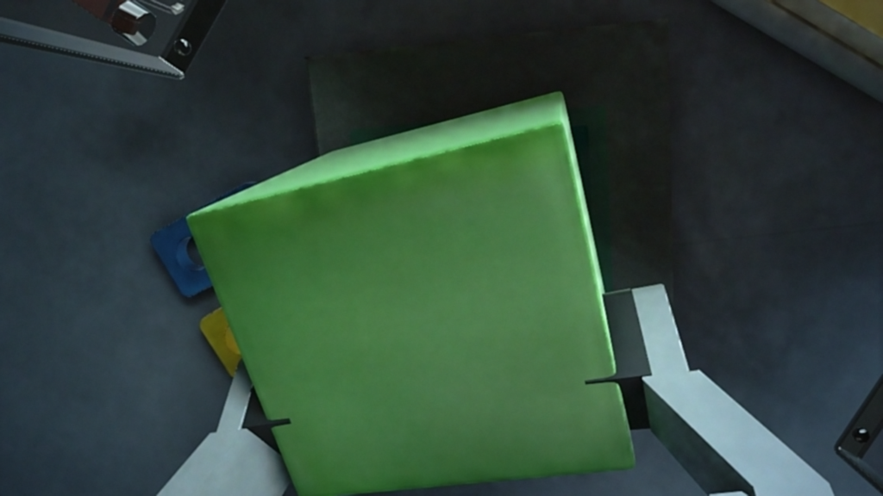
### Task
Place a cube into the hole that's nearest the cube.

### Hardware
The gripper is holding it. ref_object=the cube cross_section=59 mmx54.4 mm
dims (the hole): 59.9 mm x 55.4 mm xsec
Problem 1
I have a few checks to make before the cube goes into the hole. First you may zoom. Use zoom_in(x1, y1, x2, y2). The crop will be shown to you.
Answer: zoom_in(220, 0, 650, 430)
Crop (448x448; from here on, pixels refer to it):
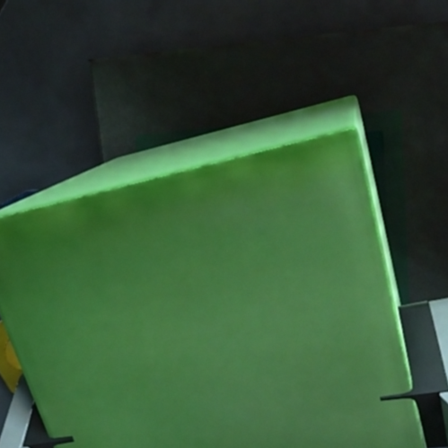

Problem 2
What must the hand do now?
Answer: Tilt the cube's back end 7 degrees right and 8 degrees up in the image, pivoting on its leading end. Turn it 9 degrees clockwise, as seen from its back end. Move the cube 4.2 mm right and 4.0 mm down in the image. Then push it straight in.

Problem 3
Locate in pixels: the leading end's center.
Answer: (258,238)

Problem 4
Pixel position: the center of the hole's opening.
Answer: (275,244)

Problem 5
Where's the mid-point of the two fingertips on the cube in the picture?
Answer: (236,347)

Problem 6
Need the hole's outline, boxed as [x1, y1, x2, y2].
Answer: [154, 129, 392, 349]

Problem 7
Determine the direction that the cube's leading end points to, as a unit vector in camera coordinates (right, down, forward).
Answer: [0.19, -0.32, 0.93]

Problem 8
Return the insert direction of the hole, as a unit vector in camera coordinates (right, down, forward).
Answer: [0.07, -0.18, 0.98]

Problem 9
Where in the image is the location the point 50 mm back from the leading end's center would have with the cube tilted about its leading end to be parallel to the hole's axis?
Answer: (251,285)

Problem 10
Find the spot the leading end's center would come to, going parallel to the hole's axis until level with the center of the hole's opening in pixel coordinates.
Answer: (259,229)
